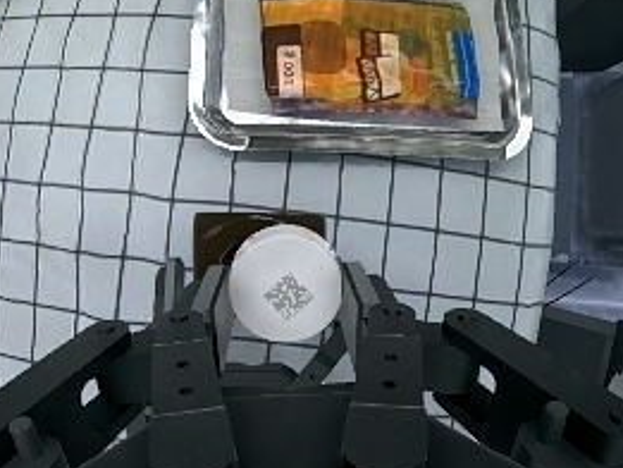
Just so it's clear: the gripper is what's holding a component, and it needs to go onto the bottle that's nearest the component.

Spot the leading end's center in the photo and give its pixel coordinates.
(285, 278)
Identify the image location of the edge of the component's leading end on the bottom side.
(285, 329)
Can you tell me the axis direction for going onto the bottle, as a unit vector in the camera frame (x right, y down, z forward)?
[-0.01, -0.02, 1.00]
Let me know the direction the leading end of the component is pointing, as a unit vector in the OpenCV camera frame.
[0.01, -0.26, 0.97]
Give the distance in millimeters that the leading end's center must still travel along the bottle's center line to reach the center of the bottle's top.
Can't tell exactly from nearly end-on: about 6 to 24 mm. A look from the side would help.
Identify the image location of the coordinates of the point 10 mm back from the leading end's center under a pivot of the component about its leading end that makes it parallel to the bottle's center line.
(286, 281)
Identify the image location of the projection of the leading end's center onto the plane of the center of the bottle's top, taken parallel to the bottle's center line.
(284, 276)
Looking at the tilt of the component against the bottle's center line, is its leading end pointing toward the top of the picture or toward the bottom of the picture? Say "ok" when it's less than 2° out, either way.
up
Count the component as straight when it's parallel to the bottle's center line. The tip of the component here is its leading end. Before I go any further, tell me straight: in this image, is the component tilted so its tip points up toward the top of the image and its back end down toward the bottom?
Yes
